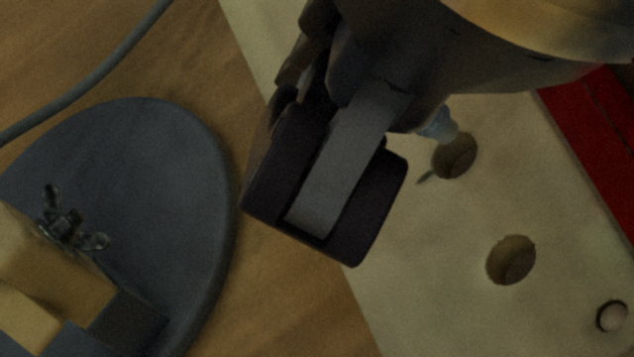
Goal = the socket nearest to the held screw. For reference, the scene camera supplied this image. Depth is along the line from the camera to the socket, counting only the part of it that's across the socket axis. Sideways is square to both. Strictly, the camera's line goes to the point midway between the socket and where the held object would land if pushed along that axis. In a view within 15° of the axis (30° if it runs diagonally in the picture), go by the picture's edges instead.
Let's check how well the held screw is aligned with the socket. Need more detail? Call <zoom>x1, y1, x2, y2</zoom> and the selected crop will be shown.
<zoom>430, 100, 560, 230</zoom>
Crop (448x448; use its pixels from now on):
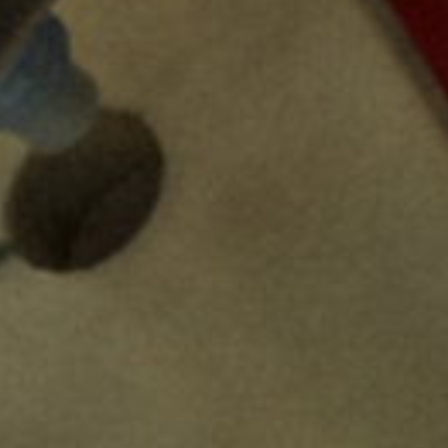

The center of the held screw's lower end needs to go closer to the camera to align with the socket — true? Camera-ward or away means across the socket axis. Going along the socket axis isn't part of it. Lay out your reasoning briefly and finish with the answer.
Leading end at (63, 114), socket at (83, 189)
Gap along the axis ≈ 12.8 mm
Pushed straight in, it lands at (145, 190)
Its miss has a component of 46.3 px closer to the camera
Scale that way ≈ 9.39 px/mm
Offset = 46.3 / 9.39 = 4.9 mm
Final answer: no
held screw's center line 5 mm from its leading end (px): (26, 84)
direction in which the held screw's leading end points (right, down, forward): [0.61, 0.44, 0.66]
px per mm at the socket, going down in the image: 12.7
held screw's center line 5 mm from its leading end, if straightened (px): (30, 84)
